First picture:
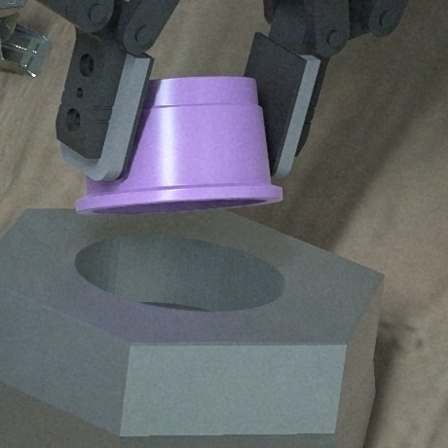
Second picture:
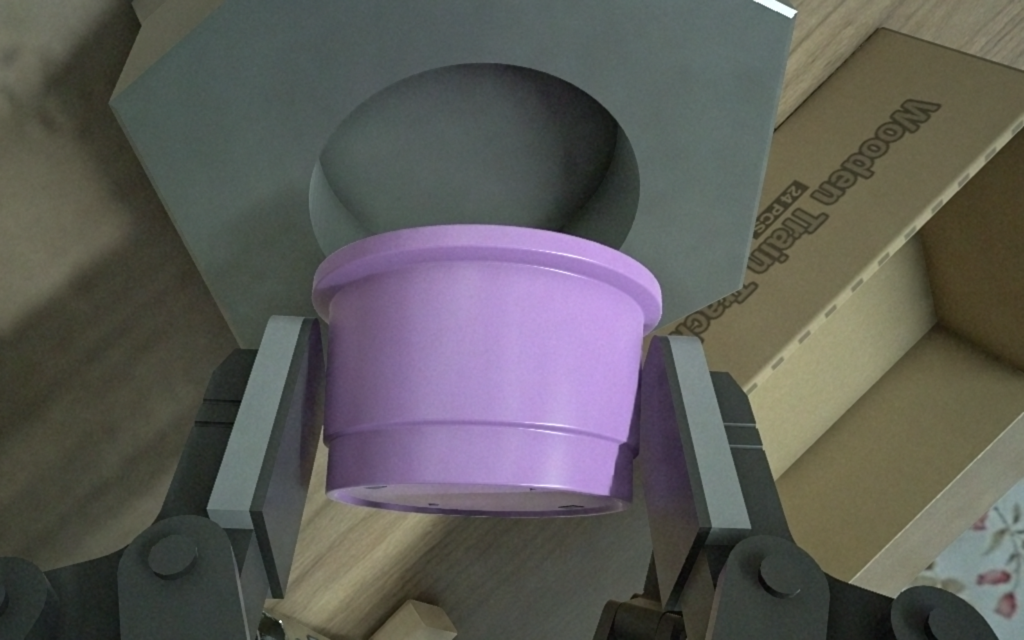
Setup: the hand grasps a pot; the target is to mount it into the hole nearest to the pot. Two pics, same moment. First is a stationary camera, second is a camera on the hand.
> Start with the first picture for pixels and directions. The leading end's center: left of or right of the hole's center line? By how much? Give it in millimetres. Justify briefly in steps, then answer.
Leading end at (179, 206), hole at (180, 272)
Gap along the axis ≈ 18.7 mm
Pushed straight in, it lands at (171, 268)
Its miss has a component of 9.1 px left
Scale that way ≈ 3.55 px/mm
Offset = 9.1 / 3.55 = 2.6 mm
So: 2.6 mm left
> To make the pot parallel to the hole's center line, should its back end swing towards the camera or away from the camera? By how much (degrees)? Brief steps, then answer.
If it were straight, the pot would be seen about 71° from end-on
It's seen about 93° from end-on
Its back end leans 93 - 71 = 22° away from the camera, so its leading end points towards the camera
So: 22° towards
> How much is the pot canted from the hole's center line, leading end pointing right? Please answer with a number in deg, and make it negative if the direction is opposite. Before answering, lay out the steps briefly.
Leading end at (179, 206)
30 mm back along its center line: (172, 99)
If it were straight, that would be at (191, 104)
The difference has a component of 19.8 px left
At about 3.59 px/mm, that's 19.8 / 3.59 = 5.5 mm
Its back end leans asin(5.5 / 30) = 11° that way, so its leading end points right
So: 11
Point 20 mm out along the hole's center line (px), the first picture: (188, 205)
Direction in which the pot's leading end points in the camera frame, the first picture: [0.06, 1.00, -0.03]
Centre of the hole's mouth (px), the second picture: (477, 213)
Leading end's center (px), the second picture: (488, 299)
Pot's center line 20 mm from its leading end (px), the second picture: (483, 414)
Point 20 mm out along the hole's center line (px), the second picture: (487, 290)
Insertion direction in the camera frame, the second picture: [-0.11, -0.74, 0.67]
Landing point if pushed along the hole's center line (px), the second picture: (479, 227)
